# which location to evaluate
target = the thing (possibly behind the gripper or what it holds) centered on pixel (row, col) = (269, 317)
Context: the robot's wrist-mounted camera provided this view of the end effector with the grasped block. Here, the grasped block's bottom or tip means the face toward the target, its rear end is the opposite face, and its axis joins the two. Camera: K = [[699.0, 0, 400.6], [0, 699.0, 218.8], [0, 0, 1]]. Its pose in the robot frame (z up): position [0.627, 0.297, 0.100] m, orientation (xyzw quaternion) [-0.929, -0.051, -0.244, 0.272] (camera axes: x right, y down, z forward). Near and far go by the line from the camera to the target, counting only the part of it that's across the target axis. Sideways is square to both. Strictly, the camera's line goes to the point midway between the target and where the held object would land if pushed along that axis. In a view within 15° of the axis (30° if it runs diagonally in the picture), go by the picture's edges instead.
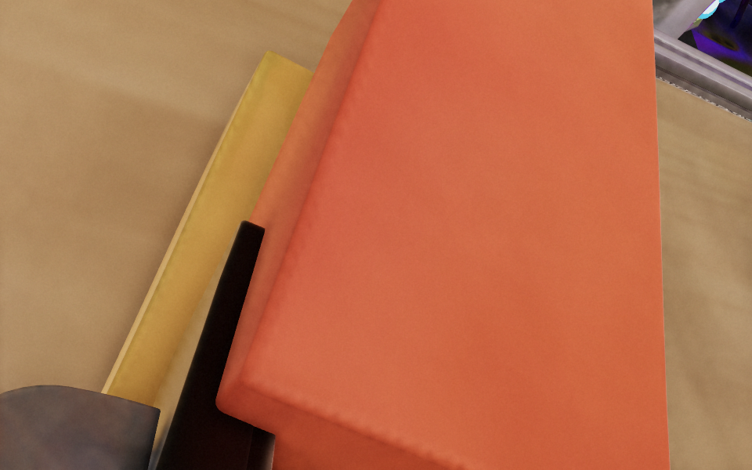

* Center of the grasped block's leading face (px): [371, 266]
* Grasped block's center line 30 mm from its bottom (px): [490, 146]
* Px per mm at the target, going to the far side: 5.9
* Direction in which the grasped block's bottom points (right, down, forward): [-0.47, 0.49, 0.74]
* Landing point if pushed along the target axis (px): [361, 276]
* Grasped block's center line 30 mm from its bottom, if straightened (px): [494, 148]

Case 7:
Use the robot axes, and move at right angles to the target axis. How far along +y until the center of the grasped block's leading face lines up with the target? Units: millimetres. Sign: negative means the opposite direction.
-0.5

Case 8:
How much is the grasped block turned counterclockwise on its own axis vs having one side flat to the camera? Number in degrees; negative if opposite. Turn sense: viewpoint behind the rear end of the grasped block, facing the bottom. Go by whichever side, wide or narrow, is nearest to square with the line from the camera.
24

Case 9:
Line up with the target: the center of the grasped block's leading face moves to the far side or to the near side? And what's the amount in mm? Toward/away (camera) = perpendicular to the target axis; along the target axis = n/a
Near side, 4.6 mm

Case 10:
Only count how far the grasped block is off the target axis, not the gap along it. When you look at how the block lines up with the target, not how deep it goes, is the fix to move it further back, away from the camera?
No

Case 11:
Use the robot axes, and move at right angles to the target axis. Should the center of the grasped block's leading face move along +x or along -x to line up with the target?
-x

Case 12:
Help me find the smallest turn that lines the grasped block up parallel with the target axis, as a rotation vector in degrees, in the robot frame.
[0, 1, 0]

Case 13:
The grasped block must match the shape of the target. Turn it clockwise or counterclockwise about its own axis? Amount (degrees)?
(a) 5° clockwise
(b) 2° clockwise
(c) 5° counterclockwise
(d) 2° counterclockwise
d

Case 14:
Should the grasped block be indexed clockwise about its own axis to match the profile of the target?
No

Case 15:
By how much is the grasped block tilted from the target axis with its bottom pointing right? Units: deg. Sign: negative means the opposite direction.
1

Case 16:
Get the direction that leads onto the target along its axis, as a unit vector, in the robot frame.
[0.00, 0.00, -1.00]
